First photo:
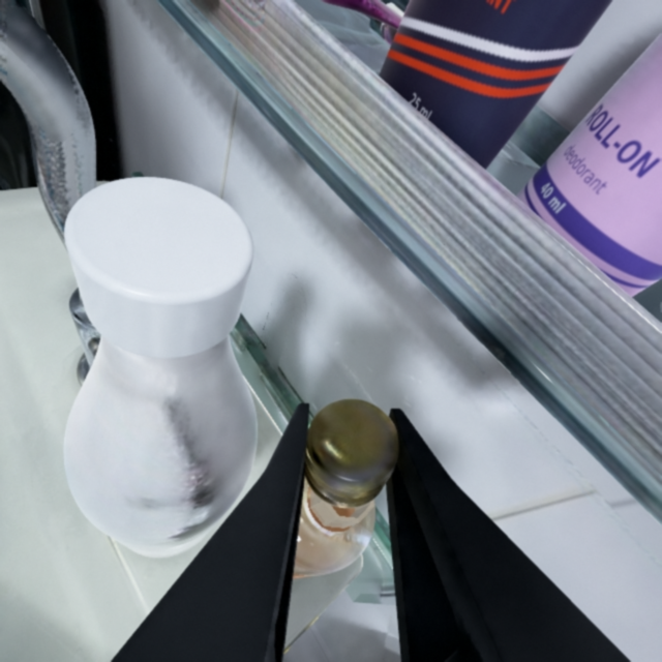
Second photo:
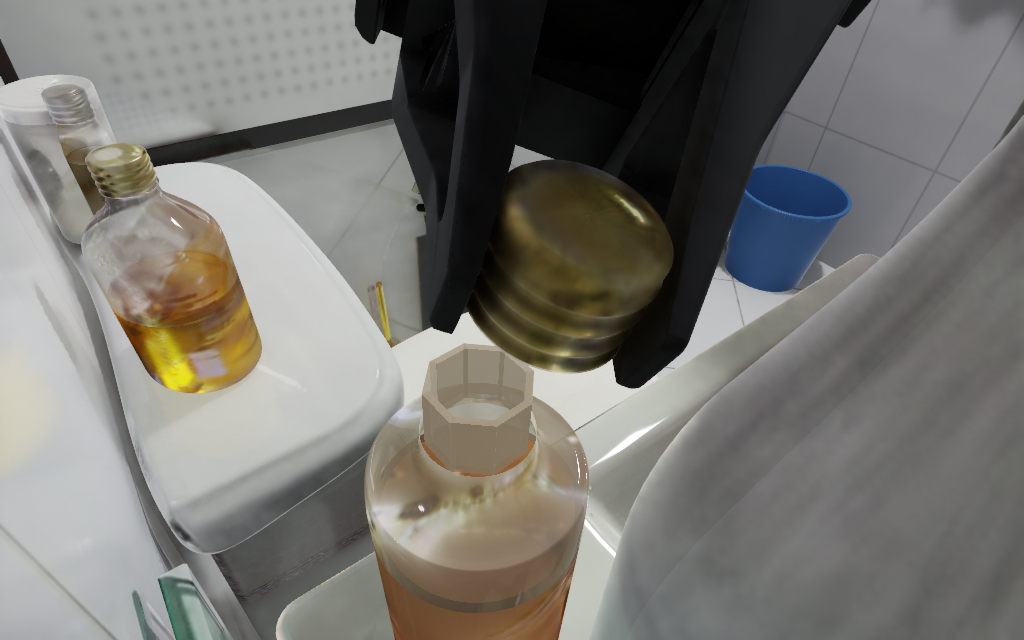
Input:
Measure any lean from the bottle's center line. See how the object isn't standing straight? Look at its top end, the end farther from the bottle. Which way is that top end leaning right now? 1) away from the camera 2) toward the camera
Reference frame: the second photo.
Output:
2

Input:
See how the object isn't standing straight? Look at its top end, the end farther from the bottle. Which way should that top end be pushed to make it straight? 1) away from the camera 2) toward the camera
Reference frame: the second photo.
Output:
1

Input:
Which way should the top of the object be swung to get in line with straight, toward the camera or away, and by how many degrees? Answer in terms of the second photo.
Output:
Away from the camera, 6°

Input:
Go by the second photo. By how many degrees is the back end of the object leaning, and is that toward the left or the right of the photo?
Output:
15°, toward the right.

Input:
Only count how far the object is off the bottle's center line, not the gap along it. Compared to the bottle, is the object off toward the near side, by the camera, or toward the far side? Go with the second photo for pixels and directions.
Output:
Toward the near side, 2.8 mm.

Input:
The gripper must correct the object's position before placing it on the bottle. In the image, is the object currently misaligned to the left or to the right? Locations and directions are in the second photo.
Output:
To the right

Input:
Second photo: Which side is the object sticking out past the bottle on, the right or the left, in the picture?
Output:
right

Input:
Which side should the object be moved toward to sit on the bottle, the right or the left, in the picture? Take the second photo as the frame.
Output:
left
